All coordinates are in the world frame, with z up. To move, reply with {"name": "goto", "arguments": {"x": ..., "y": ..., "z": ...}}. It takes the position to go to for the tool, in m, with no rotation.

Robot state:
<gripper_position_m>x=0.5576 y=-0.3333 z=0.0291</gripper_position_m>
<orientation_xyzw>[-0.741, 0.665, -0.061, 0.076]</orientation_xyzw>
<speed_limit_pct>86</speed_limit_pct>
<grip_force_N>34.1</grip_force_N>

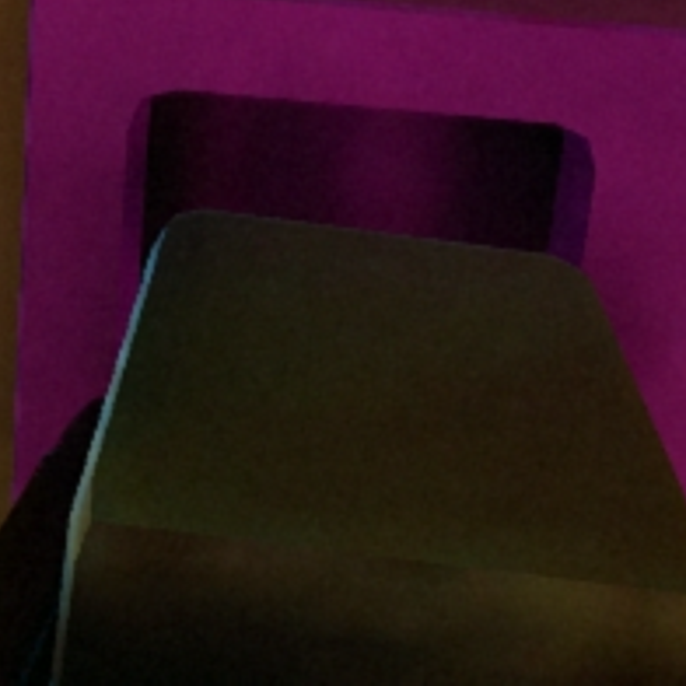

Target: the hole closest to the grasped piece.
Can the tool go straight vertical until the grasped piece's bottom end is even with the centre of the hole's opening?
{"name": "goto", "arguments": {"x": 0.5576, "y": -0.3333, "z": 0.0256}}

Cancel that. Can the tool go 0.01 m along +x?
{"name": "goto", "arguments": {"x": 0.5676, "y": -0.3333, "z": 0.0291}}
